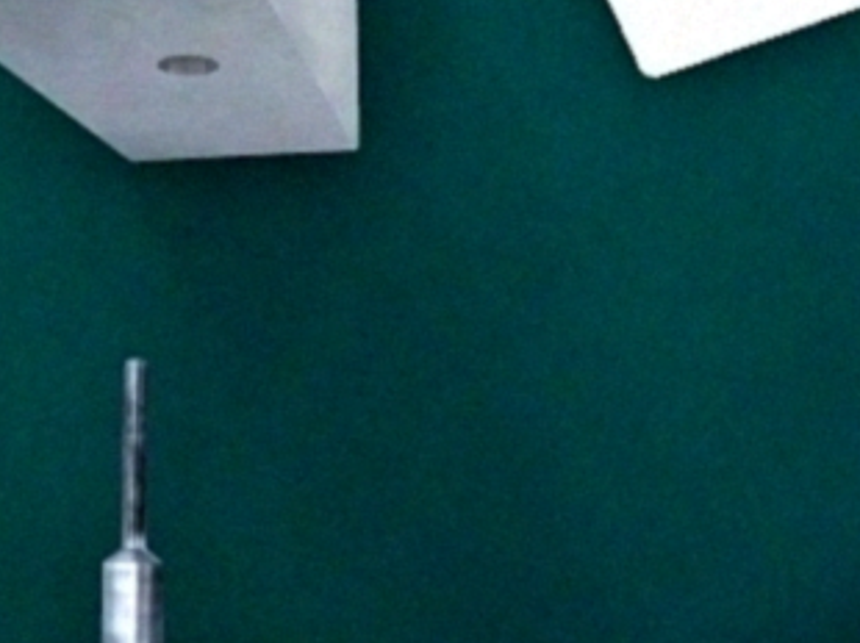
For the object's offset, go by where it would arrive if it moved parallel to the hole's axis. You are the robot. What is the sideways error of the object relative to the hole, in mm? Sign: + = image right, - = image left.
-4 mm

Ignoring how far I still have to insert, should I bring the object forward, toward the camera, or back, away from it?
I should bring it back.

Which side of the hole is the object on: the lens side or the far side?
the lens side
